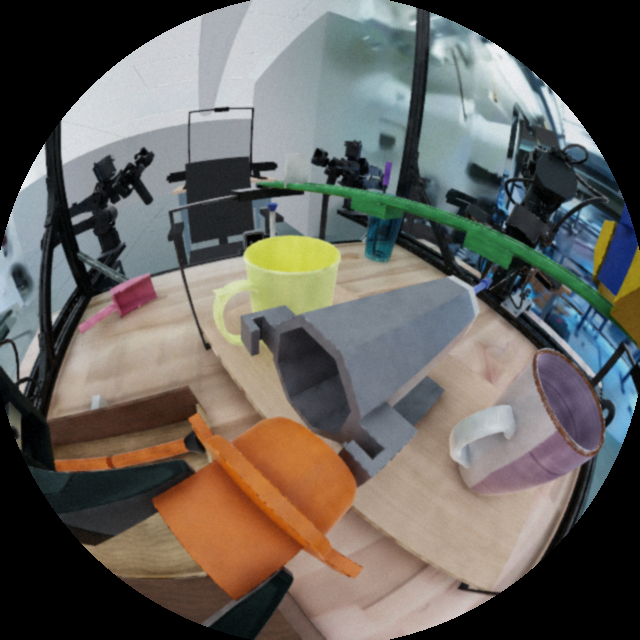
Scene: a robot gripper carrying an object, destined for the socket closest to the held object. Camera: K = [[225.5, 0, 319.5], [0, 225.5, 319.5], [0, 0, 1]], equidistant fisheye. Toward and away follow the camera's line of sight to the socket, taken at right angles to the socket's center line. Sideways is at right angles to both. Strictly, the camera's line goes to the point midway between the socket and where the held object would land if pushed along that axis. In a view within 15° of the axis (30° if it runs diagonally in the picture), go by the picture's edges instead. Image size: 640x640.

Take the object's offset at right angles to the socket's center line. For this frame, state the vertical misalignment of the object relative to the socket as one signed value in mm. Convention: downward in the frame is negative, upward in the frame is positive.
-23 mm

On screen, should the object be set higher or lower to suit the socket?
higher

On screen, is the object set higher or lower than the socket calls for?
lower

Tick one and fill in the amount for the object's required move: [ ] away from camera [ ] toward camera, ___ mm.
Away from camera, 2 mm

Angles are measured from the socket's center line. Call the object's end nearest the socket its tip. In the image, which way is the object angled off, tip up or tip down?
Tip up

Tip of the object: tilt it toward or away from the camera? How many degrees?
Toward, 5°

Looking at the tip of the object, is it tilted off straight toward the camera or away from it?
Away
